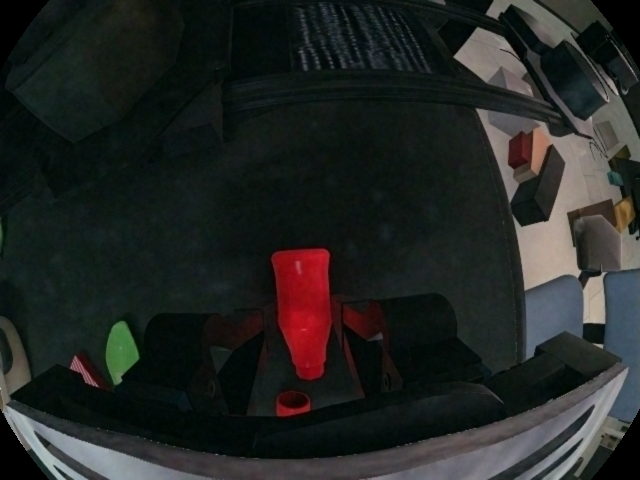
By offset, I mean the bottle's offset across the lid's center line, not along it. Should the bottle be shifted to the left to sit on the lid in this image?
Yes
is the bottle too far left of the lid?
no
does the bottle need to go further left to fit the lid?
yes
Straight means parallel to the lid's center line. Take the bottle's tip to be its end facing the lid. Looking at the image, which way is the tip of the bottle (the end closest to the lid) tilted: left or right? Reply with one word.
right
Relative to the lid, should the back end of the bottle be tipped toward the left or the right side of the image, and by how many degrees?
Toward the right side, 8 degrees
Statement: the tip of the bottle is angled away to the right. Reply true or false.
true
